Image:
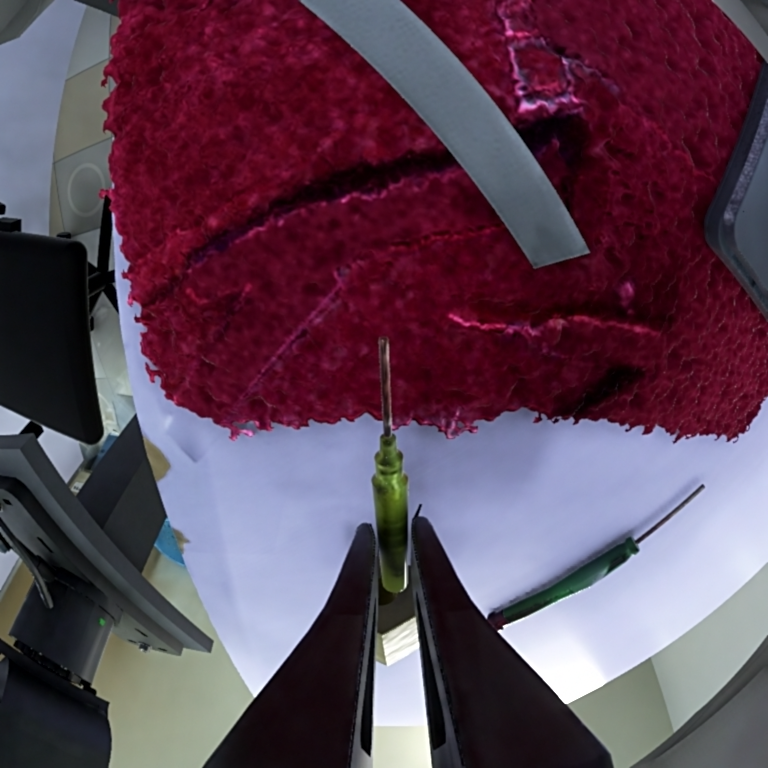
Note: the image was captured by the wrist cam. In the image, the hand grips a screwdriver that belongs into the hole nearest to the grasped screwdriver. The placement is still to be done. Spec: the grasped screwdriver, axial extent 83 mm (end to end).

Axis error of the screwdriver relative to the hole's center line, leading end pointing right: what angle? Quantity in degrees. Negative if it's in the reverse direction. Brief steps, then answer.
Leading end at [395, 583]
50 mm back along its center line: [389, 470]
If it were straight, that would be at [388, 478]
The difference has a component of 2.1 px right
At about 4.36 px/mm, that's 2.1 / 4.36 = 0.5 mm
Its rear end leans asin(0.5 / 50) = 1° that way, so its leading end points left
Answer: -1
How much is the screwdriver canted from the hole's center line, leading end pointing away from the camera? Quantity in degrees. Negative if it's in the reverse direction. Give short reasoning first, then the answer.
If it were straight, the screwdriver would be seen about 28° from end-on
It's seen about 31° from end-on
Its rear end leans 31 - 28 = 3° away from the camera, so its leading end points towards the camera
Answer: -3
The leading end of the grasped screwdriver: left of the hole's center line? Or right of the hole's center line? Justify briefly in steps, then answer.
Leading end at [395, 583], hole at [380, 591]
Gap along the axis ≈ 13.3 mm
Pushed straight in, it lands at [396, 600]
Its miss has a component of 14.5 px right
Scale that way ≈ 2.85 px/mm
Offset = 14.5 / 2.85 = 5.1 mm
Answer: Right
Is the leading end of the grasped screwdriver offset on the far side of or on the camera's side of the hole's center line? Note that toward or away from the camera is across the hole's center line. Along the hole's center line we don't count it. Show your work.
Leading end at [395, 583], hole at [380, 591]
Gap along the axis ≈ 13.3 mm
Pushed straight in, it lands at [396, 600]
Its miss has a component of 9.8 px towards the camera
Scale that way ≈ 2.42 px/mm
Offset = 9.8 / 2.42 = 4.0 mm
Answer: Camera's side
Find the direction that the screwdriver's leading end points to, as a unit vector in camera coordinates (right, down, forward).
[0.05, 0.88, 0.48]
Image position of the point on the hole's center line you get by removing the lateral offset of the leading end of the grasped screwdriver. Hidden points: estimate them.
[378, 574]
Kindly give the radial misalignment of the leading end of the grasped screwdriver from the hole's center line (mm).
6.5 mm
